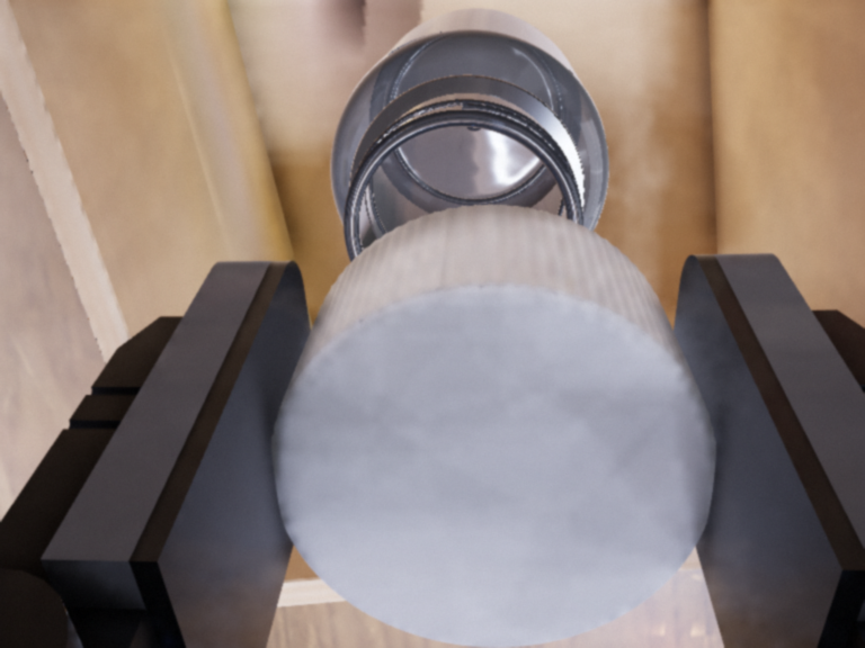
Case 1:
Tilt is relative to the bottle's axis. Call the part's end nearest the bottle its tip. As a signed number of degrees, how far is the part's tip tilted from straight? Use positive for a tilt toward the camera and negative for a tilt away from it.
+2°
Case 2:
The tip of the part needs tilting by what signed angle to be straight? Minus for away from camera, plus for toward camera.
-2°
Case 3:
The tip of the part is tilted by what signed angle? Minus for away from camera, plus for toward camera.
+2°
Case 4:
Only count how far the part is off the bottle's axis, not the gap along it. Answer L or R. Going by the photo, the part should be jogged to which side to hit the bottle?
L
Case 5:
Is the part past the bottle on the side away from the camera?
Yes
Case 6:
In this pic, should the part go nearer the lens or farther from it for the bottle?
Nearer
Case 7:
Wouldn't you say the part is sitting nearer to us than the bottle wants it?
No
